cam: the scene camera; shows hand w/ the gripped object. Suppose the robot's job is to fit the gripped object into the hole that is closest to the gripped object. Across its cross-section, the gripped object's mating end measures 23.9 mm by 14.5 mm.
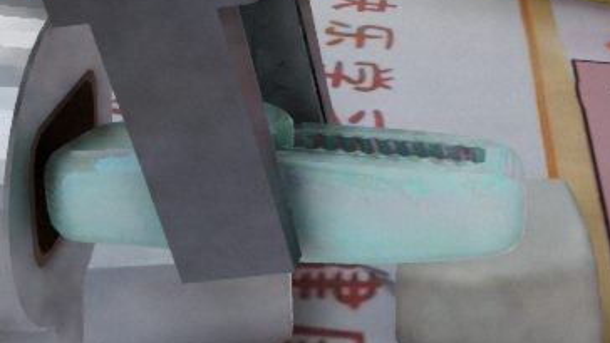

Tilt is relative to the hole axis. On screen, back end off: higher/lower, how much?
Higher, 2°
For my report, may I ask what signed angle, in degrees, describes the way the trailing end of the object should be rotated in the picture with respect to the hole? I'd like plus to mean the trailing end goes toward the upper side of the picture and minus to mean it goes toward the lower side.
-2°
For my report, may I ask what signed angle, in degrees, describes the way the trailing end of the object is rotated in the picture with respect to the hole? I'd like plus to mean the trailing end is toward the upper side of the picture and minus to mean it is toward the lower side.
+2°
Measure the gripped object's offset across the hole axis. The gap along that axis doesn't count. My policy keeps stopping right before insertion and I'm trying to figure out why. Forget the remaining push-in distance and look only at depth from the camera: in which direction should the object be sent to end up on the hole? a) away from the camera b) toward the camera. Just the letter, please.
a
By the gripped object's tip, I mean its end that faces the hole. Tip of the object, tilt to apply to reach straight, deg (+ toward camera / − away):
4°
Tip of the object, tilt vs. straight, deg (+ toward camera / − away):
-4°
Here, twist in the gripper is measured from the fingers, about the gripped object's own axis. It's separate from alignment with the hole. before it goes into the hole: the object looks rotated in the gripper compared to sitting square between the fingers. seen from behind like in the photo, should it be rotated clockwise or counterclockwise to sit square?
counterclockwise
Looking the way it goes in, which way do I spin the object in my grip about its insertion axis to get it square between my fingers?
Counterclockwise
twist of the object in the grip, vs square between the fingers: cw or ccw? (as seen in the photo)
cw
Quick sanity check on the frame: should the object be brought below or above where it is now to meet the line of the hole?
Above
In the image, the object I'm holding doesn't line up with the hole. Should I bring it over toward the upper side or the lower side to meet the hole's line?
upper
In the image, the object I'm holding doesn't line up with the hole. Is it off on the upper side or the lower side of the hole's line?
lower
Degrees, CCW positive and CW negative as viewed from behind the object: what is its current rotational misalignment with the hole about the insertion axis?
-8°
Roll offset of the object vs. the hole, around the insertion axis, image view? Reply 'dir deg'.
cw 8
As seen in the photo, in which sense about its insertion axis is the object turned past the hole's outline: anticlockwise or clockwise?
clockwise
